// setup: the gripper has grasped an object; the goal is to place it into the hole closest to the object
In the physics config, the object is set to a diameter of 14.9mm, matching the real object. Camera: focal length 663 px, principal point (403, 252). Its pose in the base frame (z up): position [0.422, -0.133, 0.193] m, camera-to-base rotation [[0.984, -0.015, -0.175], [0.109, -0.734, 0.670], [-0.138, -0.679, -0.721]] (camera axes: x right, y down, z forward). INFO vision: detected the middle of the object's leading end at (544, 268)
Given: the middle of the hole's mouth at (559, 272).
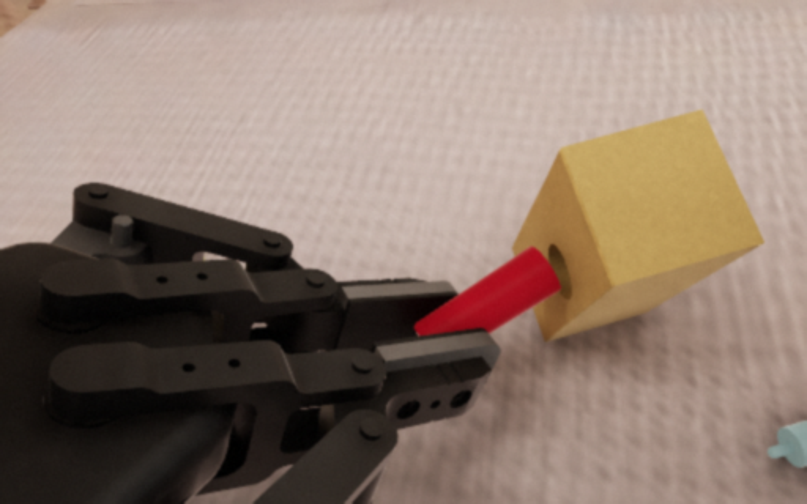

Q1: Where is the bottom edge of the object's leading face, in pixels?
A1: (559, 290)
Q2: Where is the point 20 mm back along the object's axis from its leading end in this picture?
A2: (485, 306)
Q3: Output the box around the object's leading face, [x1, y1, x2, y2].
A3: [529, 246, 560, 290]
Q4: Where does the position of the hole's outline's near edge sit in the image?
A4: (568, 269)
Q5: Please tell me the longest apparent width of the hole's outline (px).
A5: 59 px
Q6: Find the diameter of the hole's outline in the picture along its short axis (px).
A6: 17 px
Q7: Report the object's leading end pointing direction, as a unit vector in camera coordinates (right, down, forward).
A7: [0.84, -0.53, 0.08]
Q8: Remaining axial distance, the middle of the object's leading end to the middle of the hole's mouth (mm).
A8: 4.0 mm
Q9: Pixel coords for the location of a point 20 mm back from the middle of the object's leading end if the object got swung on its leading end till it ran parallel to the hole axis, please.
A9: (477, 287)
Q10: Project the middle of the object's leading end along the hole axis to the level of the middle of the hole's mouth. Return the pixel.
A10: (558, 264)
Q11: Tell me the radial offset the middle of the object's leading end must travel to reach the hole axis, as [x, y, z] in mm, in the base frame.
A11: [0.4, -1.1, -2.0]
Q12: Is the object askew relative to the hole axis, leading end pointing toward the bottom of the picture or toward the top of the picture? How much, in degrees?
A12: up, 17°
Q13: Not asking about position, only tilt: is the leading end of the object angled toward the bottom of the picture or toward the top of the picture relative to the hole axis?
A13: up
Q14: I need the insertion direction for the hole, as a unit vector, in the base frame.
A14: [0.94, 0.35, 0.00]
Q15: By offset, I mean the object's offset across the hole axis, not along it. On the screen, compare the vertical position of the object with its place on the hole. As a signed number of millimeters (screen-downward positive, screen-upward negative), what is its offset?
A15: -2.2 mm
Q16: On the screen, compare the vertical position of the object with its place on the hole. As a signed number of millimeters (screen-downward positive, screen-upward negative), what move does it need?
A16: +2.2 mm
